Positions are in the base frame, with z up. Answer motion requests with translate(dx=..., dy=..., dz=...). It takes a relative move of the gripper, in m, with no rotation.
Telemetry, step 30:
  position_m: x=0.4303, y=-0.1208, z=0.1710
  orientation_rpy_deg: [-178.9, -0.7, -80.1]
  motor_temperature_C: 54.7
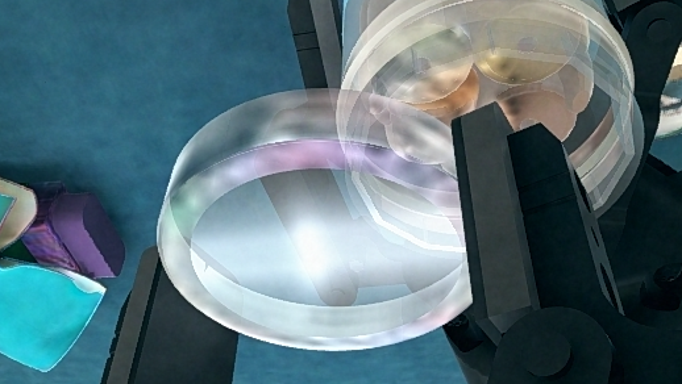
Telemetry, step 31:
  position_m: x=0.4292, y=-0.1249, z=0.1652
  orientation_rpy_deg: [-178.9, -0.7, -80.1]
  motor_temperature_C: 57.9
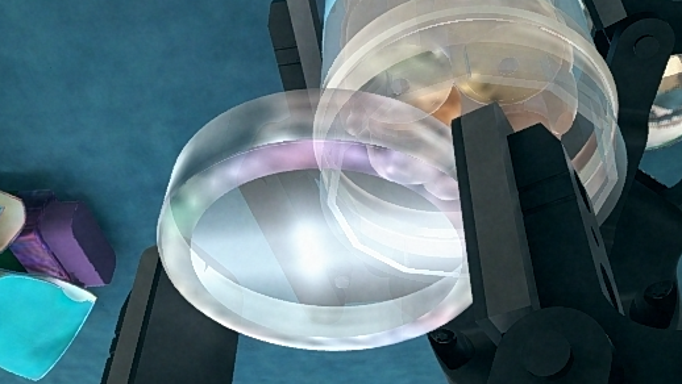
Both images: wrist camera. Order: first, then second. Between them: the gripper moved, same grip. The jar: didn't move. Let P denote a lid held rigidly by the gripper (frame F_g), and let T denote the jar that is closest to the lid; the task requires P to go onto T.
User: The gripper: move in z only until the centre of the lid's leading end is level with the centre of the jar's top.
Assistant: translate(dx=0.0000, dy=0.0000, dz=-0.0024)

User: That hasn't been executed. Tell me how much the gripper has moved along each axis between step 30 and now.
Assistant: x=-0.0011, y=-0.0041, z=-0.0058

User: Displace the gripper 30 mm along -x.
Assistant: translate(dx=-0.0300, dy=0.0000, dz=0.0000)

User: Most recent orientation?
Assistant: [-178.9, -0.7, -80.1]
